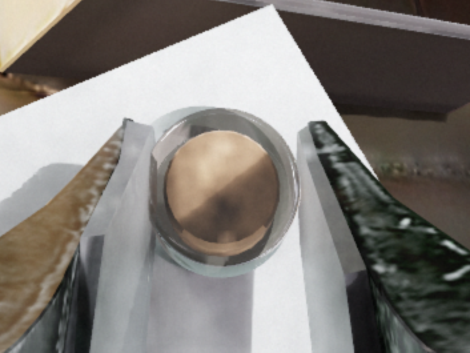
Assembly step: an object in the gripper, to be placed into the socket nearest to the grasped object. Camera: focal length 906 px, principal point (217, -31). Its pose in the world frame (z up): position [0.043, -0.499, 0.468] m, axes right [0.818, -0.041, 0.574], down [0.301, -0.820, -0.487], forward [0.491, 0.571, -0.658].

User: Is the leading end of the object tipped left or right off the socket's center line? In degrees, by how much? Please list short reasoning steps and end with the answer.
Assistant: Leading end at (220, 202)
10 mm back along its center line: (221, 191)
If it were straight, that would be at (232, 185)
The difference has a component of 11.3 px left
At about 6.07 px/mm, that's 11.3 / 6.07 = 1.9 mm
Its rear end leans asin(1.9 / 10) = 11° that way, so its leading end points right
So: 11° right
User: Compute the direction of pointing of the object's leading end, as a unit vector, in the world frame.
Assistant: [0.56, 0.18, -0.80]
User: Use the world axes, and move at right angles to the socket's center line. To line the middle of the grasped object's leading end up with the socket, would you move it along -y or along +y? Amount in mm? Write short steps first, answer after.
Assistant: Move right ≈ -1.7 mm, along [0.91, -0.03, 0.40]
Move toward the bottom of the picture ≈ -4.0 mm, along [0.01, -1.00, -0.09]
y: -1.7 × -0.03 + -4.0 × -1.0 = 4.1 mm
So: 4.1 mm +y
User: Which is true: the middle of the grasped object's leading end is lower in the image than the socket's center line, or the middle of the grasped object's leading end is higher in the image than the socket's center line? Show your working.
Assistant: Leading end at (220, 202), socket at (206, 185)
Gap along the axis ≈ 3.7 mm
Pushed straight in, it lands at (216, 208)
Its miss has a component of 22.6 px toward the bottom of the picture
Scale that way ≈ 5.63 px/mm
Offset = 22.6 / 5.63 = 4.0 mm
So: lower
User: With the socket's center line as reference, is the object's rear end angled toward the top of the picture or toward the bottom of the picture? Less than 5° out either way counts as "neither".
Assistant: down
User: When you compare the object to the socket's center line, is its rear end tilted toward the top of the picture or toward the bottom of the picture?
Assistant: down
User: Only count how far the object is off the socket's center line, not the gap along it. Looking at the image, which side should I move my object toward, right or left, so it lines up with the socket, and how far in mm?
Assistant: Left, 1.7 mm
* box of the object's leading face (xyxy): [149, 132, 292, 277]
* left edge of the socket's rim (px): (122, 180)
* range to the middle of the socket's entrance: 16.5 cm
